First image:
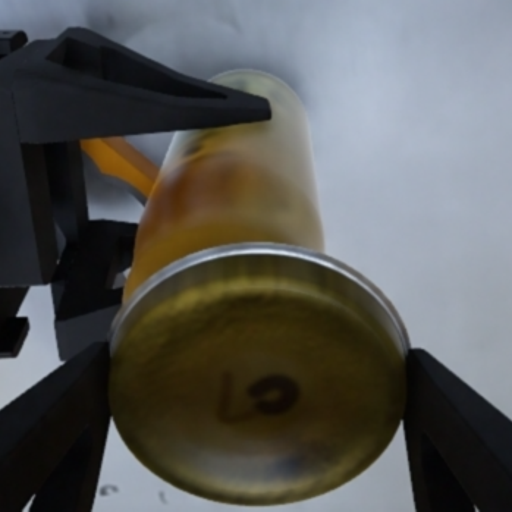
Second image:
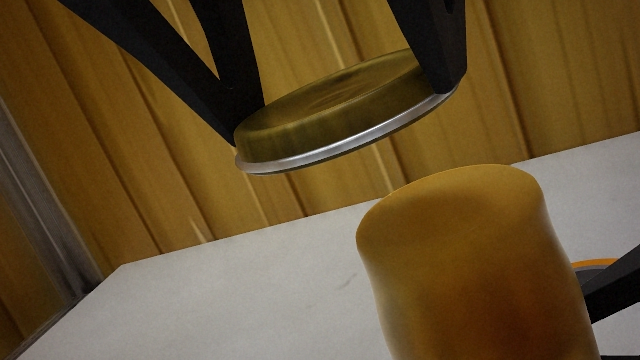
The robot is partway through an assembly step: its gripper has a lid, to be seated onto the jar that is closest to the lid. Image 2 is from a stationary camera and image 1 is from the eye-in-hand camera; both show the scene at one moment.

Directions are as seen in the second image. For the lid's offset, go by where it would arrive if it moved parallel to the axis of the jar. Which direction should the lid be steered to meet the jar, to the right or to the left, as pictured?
It should be steered to the right.
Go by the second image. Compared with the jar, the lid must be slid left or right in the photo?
Right
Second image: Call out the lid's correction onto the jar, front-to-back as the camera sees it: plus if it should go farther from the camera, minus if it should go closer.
+9 mm
